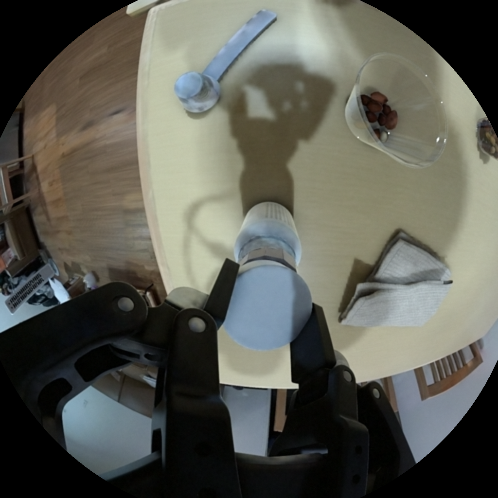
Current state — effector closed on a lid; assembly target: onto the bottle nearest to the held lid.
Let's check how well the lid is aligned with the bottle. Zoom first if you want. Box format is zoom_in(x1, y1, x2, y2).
zoom_in(200, 240, 350, 390)
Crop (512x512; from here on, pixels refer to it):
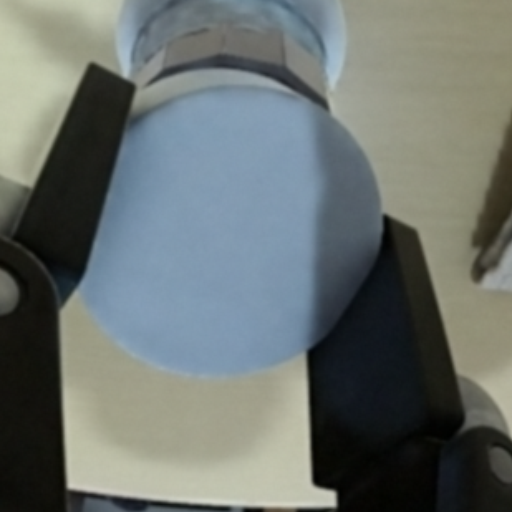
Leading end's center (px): (213, 206)
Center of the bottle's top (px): (228, 151)
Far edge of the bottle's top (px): (222, 229)
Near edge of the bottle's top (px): (234, 53)
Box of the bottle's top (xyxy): [118, 53, 340, 230]
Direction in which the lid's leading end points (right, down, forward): [-0.09, -0.06, 0.99]
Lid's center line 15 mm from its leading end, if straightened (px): (207, 277)
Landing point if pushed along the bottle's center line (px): (216, 161)
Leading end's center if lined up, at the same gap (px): (225, 195)
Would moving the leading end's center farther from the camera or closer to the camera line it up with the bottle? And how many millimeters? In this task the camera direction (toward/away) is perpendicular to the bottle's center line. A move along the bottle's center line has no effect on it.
Closer, 2.4 mm
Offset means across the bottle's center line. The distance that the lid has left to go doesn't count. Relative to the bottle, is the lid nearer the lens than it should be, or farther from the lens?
Farther
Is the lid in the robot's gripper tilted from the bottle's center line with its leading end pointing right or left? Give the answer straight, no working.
Left
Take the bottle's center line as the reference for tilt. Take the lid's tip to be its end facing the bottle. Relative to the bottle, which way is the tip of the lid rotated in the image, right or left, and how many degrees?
Left, 10.9 degrees
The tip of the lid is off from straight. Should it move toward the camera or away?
toward
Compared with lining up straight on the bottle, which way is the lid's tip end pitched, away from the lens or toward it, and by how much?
Away from the lens, 25.1°
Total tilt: 27.2 degrees
